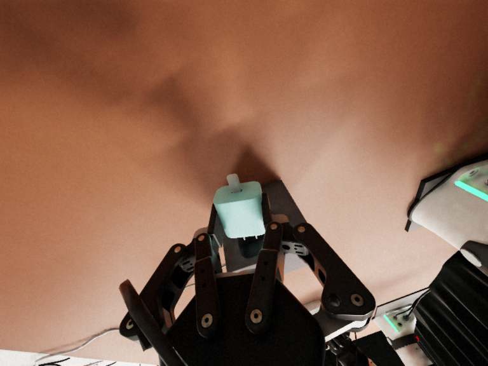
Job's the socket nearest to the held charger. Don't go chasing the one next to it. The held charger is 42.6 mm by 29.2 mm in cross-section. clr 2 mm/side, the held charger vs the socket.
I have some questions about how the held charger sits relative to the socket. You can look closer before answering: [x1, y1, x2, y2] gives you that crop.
[150, 140, 330, 320]
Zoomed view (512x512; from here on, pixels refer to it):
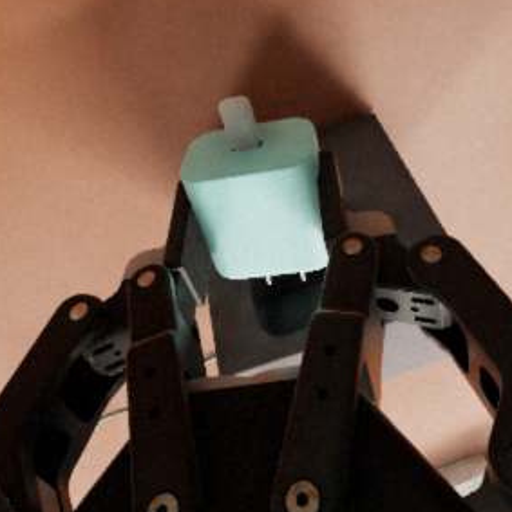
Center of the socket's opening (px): [310, 284]
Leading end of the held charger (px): [287, 276]
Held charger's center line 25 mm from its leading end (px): [271, 225]
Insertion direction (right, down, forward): [0.24, 0.73, 0.65]
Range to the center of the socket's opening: 22.1 cm
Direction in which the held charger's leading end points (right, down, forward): [0.24, 0.85, 0.47]
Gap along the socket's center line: 17.0 mm
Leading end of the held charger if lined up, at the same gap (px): [301, 260]
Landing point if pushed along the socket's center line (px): [296, 300]
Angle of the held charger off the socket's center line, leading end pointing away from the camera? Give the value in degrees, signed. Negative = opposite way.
-12
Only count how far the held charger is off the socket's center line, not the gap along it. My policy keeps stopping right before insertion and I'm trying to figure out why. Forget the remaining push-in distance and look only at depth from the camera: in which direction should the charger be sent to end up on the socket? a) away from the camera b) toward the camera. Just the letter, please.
a
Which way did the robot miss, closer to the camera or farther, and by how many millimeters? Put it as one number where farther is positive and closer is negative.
-4.3 mm
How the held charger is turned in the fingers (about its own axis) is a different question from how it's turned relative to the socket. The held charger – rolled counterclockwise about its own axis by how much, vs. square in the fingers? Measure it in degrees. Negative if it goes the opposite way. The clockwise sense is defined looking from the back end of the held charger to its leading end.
-3
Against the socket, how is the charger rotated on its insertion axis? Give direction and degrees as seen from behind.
Clockwise 15°
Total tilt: 12°
